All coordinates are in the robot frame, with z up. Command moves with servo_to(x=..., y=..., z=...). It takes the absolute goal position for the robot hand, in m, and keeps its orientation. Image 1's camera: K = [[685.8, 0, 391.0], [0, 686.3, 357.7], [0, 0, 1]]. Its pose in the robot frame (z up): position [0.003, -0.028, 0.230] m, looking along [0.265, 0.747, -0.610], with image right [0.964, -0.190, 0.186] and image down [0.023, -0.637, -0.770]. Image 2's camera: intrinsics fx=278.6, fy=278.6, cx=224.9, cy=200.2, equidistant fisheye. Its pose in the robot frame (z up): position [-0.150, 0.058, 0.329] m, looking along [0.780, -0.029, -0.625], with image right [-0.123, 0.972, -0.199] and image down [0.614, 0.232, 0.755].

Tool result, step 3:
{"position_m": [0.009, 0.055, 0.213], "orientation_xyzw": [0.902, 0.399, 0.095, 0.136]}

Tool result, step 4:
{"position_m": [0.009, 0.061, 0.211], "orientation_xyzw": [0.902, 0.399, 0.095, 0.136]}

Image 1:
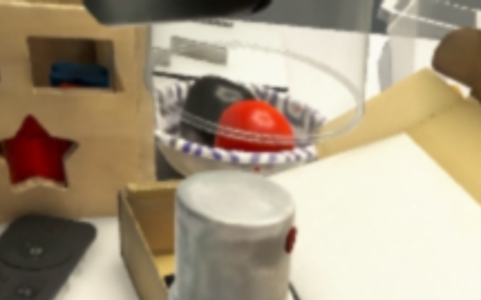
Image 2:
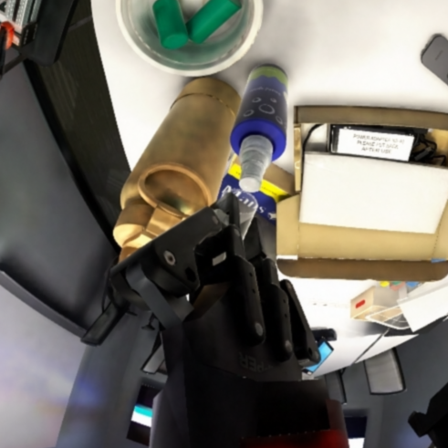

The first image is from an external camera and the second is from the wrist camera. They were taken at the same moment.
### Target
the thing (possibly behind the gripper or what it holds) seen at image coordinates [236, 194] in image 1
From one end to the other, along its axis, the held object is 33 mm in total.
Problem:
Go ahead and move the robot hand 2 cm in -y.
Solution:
servo_to(x=0.009, y=0.041, z=0.211)
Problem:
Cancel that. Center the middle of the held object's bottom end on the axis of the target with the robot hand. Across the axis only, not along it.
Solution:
servo_to(x=0.007, y=0.066, z=0.211)
